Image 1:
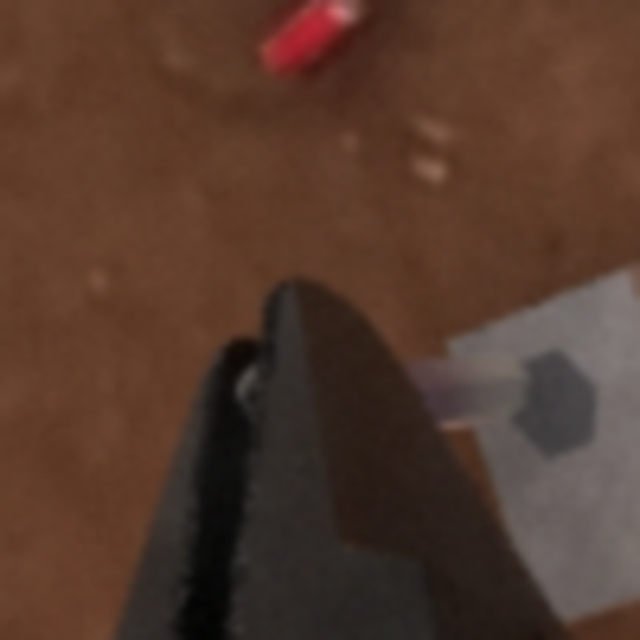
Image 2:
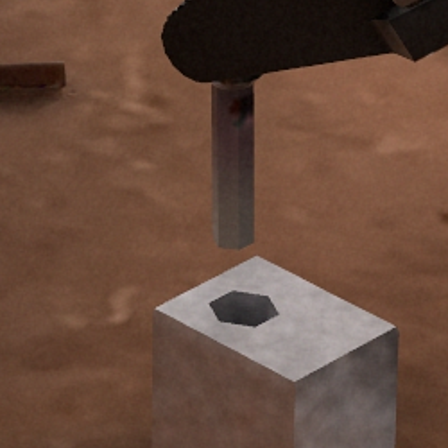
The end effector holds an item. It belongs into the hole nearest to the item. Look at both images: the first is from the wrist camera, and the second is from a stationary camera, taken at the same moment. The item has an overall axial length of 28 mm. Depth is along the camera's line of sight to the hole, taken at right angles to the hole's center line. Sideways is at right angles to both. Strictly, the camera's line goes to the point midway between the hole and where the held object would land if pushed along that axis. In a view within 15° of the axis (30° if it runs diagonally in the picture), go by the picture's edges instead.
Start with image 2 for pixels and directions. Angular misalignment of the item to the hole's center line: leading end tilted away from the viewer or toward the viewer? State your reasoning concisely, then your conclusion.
If it were straight, the item would be seen about 59° from end-on
It's seen about 62° from end-on
Its back end leans 62 - 59 = 3° away from the viewer, so its leading end points toward the viewer
Answer: Toward
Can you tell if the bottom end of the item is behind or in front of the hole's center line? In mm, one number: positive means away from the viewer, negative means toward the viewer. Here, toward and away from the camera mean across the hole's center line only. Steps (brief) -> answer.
Image 2: leading end at (233, 240), hole at (243, 308)
Image 1: leading end at (501, 386), hole at (553, 403)
Let g be the gap along the axis, d the offset away from image 2's camera, and s the offset to the right in image 2
s ≈ -1.3 mm
In image 2 it looks 7.3 mm out along the axis: 0.85 g + 0.52 d = 7.3
In image 1 it looks 3.2 mm out along the axis: 0.43 g - 0.59 d - 0.68 s = 3.2
Solving: g = 7.6 mm, d = 1.6 mm
Answer: 1.6
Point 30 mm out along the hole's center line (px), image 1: (341, 461)
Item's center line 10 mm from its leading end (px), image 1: (432, 395)
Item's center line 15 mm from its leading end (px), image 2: (232, 115)
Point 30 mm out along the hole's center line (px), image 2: (248, 63)
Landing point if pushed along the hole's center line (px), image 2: (232, 300)
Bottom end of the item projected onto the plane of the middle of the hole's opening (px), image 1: (547, 375)
